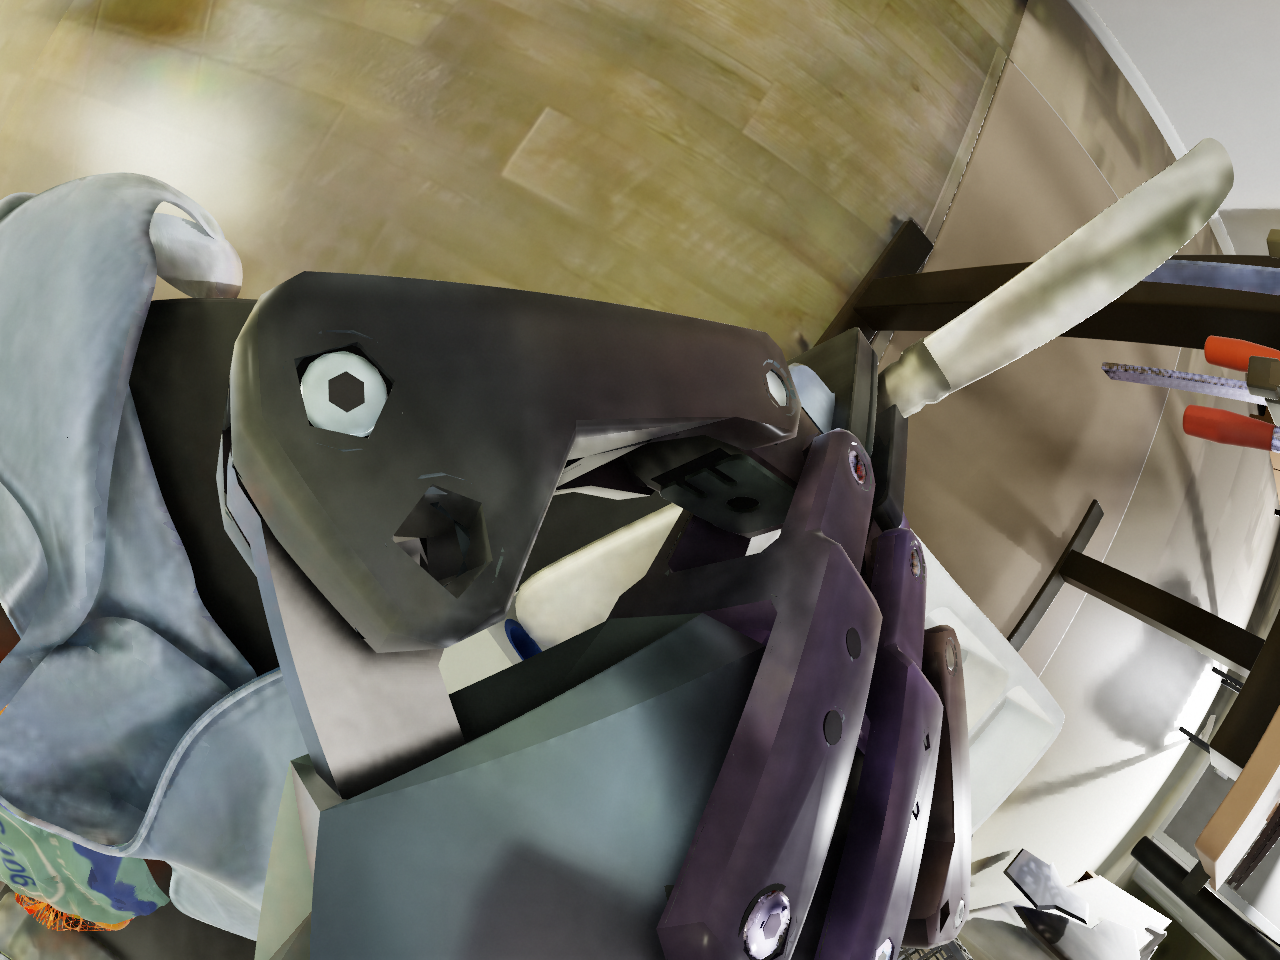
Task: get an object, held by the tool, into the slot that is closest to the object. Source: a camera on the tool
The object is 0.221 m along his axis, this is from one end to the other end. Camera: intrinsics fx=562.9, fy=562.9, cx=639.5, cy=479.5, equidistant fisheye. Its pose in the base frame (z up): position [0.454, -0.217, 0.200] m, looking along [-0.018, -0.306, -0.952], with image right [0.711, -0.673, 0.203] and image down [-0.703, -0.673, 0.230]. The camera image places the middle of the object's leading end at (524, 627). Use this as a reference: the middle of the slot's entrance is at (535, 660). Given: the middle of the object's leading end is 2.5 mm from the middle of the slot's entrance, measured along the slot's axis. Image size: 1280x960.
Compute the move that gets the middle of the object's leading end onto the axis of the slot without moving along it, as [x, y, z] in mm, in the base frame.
[-2.3, -8.1, 4.1]
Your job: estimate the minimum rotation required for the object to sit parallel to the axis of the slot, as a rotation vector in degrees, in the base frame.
[-1, -6, 3]
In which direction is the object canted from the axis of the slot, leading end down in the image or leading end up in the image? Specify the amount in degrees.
down, 1°
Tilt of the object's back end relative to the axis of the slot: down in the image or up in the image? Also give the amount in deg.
up, 1°
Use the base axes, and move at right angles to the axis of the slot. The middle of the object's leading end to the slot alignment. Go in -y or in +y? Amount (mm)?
-y, 8 mm
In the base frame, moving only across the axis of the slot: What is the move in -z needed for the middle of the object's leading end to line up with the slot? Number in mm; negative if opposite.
-4
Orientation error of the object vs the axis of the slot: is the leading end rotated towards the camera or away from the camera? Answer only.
towards
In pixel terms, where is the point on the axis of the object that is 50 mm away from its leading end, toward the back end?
(673, 539)
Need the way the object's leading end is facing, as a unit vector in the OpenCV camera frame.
[-0.77, 0.52, 0.37]
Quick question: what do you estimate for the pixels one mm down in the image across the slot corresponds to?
3.7
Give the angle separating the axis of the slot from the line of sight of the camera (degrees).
43°
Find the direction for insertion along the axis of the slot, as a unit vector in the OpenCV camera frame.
[-0.72, 0.50, 0.48]
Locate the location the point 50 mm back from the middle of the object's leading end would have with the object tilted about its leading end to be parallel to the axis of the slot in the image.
(664, 546)
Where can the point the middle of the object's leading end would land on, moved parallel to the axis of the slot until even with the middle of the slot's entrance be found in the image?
(519, 630)
